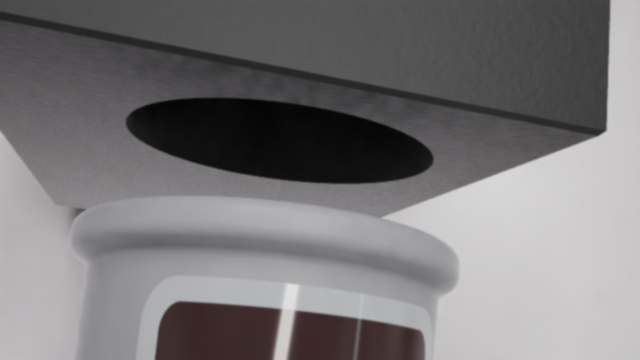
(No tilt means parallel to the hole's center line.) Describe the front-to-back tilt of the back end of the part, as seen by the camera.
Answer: Leaning toward the camera
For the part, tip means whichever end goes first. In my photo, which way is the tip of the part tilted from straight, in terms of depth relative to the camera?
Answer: Away from the camera
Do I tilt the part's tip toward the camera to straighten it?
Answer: Yes.
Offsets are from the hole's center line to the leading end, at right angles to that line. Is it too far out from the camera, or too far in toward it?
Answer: Too far in toward the camera, 18.8 mm.
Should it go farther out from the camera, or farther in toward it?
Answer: Farther out from the camera, 18.8 mm.
